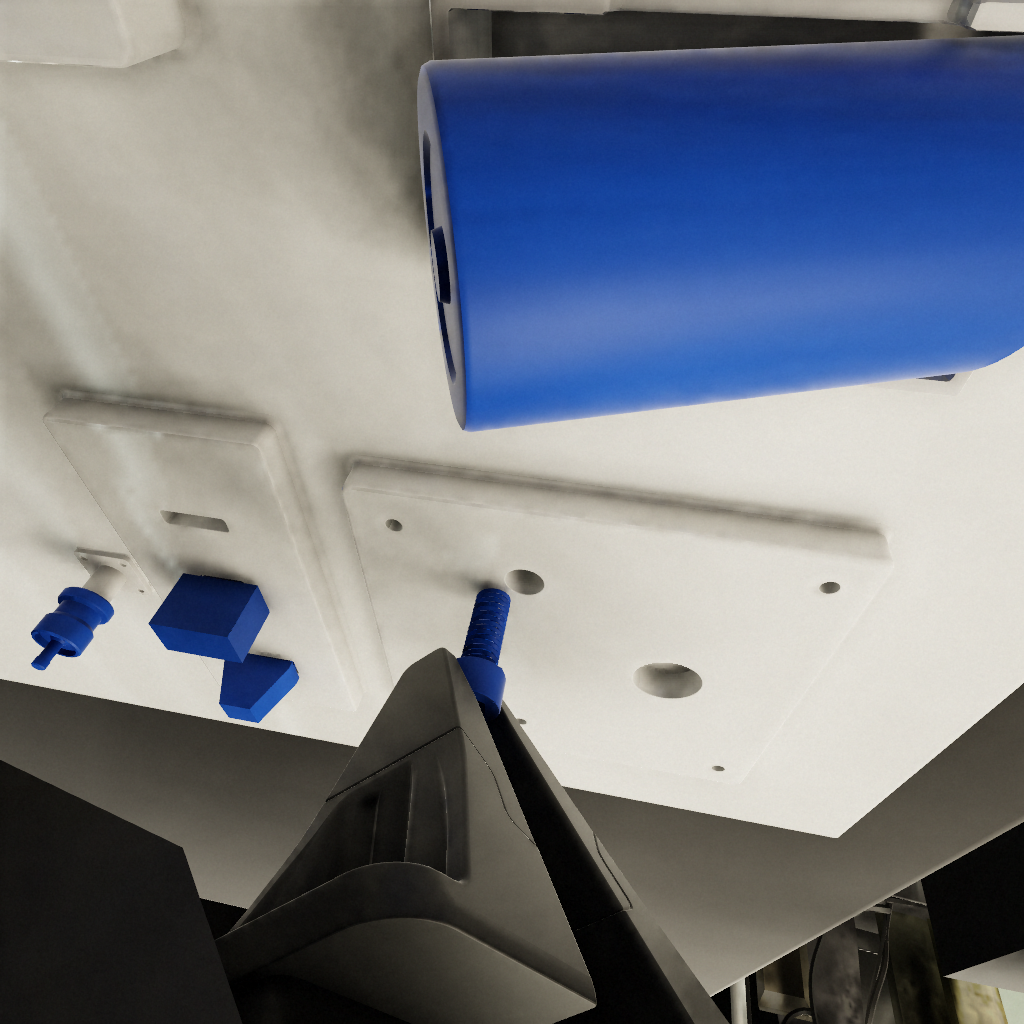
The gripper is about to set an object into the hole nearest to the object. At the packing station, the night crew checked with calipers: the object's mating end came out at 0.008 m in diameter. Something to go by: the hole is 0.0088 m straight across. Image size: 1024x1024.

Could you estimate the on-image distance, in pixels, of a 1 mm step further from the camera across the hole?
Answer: 2.7
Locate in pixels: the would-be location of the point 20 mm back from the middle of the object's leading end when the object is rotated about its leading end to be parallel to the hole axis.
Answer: (474, 675)
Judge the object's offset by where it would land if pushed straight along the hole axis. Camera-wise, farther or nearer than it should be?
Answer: Farther
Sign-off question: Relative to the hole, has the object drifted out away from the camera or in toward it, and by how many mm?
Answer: Out away from the camera, 6.7 mm
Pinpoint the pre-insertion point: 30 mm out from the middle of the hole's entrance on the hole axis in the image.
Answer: (497, 704)
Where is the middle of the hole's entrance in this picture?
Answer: (524, 582)
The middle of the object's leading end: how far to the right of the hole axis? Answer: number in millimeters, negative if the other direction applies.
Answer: -5.9
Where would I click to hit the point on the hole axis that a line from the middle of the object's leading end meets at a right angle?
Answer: (522, 588)
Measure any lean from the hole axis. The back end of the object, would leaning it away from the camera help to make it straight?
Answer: Yes
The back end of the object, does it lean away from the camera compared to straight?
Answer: No
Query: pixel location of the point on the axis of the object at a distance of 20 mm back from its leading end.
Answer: (476, 672)
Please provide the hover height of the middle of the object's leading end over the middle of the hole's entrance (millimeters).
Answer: 1.6 mm
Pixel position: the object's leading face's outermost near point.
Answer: (496, 588)
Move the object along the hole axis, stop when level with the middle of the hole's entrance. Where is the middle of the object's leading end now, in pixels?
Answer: (495, 593)
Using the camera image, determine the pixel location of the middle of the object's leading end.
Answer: (493, 599)
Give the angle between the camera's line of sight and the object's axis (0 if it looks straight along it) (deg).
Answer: 51.3°
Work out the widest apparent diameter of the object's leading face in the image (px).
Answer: 35 px
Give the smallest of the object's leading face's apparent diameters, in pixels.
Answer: 22 px
